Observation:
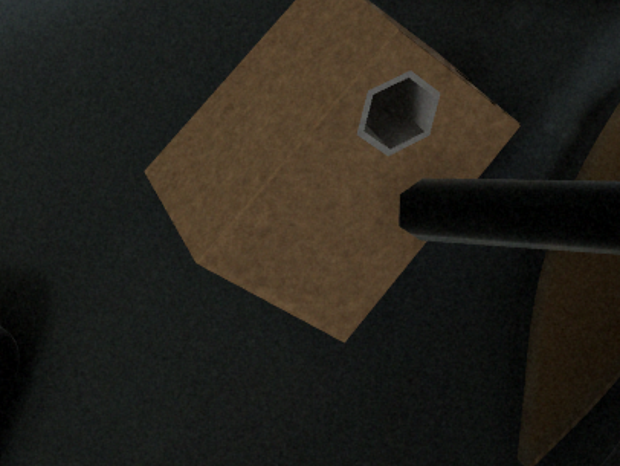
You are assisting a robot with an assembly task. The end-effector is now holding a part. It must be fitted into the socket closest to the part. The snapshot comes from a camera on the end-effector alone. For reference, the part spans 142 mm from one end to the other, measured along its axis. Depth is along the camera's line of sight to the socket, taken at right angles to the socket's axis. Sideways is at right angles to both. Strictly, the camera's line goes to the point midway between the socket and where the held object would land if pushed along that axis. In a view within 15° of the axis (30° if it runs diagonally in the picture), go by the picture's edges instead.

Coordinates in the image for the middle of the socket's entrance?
(399, 113)

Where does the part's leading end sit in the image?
(419, 209)

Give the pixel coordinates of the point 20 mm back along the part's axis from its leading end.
(504, 212)

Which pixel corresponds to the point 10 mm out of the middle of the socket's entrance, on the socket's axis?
(424, 137)

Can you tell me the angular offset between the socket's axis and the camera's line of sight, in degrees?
33

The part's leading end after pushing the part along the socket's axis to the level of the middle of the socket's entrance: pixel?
(366, 151)

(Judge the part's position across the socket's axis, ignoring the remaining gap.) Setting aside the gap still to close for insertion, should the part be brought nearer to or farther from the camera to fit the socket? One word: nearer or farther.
nearer

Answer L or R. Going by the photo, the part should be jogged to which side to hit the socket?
R

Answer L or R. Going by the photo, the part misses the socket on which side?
L

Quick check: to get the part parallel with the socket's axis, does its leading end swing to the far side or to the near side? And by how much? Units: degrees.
8° to the near side
